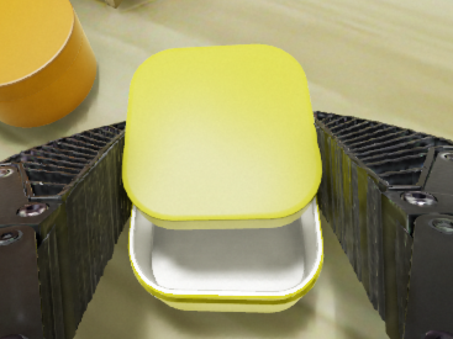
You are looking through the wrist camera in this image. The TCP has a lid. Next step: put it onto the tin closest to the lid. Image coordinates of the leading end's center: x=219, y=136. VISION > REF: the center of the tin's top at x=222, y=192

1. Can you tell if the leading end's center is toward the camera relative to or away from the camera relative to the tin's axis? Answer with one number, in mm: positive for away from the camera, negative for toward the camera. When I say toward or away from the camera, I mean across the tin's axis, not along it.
17.3
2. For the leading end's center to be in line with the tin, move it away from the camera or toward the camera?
Toward
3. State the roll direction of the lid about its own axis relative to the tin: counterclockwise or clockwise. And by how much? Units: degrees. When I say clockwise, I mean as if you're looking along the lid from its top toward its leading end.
Counterclockwise, 1 degree
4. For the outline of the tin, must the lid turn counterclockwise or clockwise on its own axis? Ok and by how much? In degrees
Clockwise, 1 degree
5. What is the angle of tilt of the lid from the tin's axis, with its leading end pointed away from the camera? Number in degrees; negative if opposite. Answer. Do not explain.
1
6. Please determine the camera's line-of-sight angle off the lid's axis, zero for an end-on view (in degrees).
23 degrees
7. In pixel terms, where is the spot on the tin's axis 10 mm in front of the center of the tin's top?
x=221, y=181
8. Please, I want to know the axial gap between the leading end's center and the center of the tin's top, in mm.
0.8 mm
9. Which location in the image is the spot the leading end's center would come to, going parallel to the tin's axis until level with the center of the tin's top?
x=219, y=137
